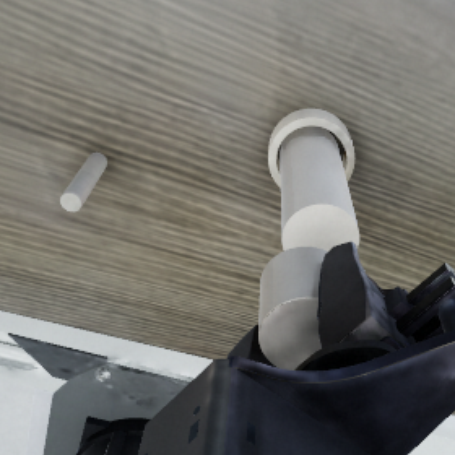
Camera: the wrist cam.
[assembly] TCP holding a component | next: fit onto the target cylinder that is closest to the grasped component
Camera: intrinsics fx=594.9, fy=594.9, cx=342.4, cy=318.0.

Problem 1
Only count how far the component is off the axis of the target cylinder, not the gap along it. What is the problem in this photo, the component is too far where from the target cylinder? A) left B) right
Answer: A

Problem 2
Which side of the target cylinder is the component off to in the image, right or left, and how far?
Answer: Left, 7 mm

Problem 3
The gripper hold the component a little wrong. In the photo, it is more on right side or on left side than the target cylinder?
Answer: Left side
